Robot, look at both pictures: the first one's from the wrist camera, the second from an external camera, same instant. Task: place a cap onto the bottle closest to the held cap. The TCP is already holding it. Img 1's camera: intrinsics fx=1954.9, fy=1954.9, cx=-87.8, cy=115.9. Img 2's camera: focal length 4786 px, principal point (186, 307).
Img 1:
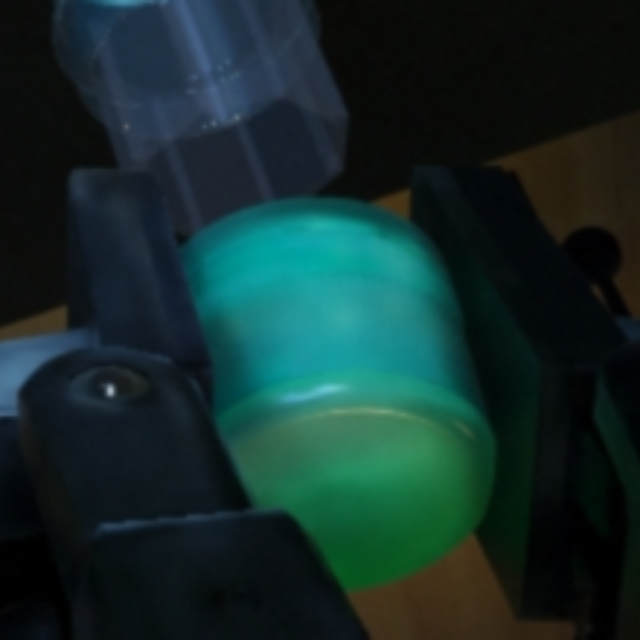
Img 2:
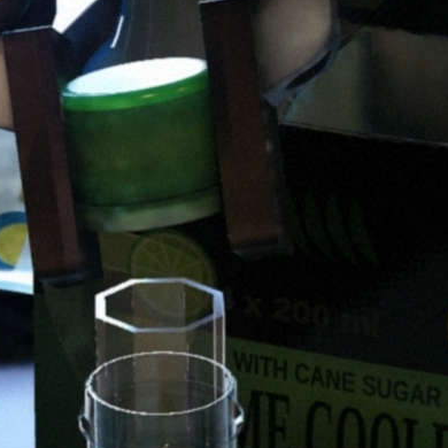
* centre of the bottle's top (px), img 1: (239, 166)
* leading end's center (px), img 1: (295, 308)
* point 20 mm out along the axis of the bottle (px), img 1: (309, 350)
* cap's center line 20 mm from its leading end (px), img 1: (338, 497)
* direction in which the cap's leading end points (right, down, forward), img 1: [-0.01, -0.63, 0.77]
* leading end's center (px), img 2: (159, 209)
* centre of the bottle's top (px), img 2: (159, 304)
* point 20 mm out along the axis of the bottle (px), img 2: (157, 183)
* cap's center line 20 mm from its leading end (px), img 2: (136, 79)
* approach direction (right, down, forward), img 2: [0.01, 0.91, 0.42]
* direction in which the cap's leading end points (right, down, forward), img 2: [0.16, 0.96, 0.24]
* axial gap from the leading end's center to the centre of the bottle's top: 15.8 mm
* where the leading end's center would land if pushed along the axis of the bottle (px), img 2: (160, 304)
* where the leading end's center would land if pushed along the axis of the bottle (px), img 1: (241, 165)
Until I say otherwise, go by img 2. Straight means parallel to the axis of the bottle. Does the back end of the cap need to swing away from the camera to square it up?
No
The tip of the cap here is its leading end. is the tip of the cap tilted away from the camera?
no
